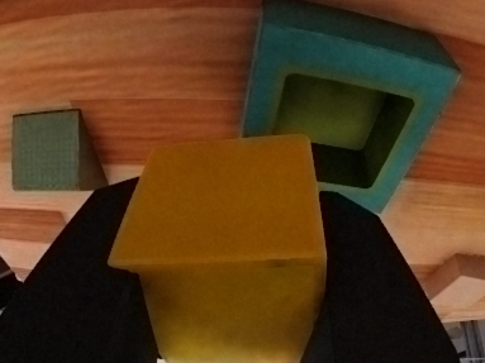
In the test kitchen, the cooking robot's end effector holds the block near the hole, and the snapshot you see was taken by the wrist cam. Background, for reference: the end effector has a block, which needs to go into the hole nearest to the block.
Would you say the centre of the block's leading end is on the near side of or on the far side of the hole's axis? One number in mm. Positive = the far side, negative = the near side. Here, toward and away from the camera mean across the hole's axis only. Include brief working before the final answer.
Leading end at (238, 200), hole at (335, 138)
Gap along the axis ≈ 27.7 mm
Pushed straight in, it lands at (245, 117)
Its miss has a component of 25.0 px to the near side
Scale that way ≈ 3.06 px/mm
Offset = 25.0 / 3.06 = 8.2 mm
Answer: -8.2

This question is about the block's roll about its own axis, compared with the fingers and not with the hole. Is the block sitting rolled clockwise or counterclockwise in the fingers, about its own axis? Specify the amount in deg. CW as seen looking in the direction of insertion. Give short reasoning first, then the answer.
Across its leading end, its midline runs from (169, 205) to (311, 195)
Square in the fingers, that would run from (167, 194) to (310, 206)
So it's rolled about 11° counterclockwise
Answer: counterclockwise, 11°

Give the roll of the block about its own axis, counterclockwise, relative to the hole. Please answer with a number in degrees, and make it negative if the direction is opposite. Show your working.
Across its leading end, its midline runs from (169, 205) to (311, 195)
Matched to the hole, that would run from (167, 190) to (308, 210)
So it's rolled about 16° counterclockwise
Answer: 16

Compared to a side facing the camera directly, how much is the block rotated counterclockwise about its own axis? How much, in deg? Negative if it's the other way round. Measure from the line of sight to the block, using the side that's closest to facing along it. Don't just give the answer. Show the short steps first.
Across its leading end, its midline runs from (169, 205) to (311, 195)
Square to the camera, that would run from (167, 193) to (309, 207)
So it's rolled about 12° counterclockwise
Answer: 12

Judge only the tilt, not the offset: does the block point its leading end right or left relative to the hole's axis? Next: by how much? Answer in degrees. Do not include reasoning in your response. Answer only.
left, 1°

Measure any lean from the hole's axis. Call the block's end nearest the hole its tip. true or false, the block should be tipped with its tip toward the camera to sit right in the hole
true

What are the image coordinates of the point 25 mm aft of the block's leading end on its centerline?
(228, 304)

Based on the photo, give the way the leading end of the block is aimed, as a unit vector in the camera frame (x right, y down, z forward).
[0.03, -0.68, 0.73]

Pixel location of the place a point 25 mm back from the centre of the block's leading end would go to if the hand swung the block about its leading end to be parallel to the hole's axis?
(229, 315)
